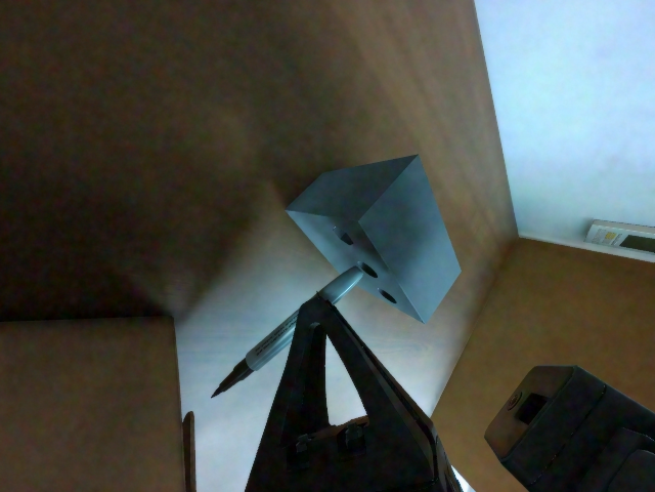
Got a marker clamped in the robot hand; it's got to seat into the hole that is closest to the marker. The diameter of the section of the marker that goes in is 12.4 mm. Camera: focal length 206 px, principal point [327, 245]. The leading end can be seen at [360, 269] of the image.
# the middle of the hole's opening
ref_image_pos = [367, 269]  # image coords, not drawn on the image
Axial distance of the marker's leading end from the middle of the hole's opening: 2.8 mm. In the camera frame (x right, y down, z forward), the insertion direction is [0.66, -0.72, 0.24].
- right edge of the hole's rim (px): [377, 277]
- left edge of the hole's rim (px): [357, 261]
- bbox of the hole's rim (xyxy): [357, 261, 377, 277]
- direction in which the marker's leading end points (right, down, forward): [0.75, -0.66, -0.03]
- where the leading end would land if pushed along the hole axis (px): [362, 265]

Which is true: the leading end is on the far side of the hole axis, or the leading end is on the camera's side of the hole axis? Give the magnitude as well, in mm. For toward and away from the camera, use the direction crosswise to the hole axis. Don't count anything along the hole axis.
Unclear from this view: somewhere between 2 mm to the camera's side and 8 mm to the far side. A closer look or another angle would help.

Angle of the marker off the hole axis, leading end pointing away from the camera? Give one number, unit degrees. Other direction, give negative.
-14

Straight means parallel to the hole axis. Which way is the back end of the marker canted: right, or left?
It's canted left.

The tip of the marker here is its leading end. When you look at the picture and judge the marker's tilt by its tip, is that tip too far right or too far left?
The tip is too far right.
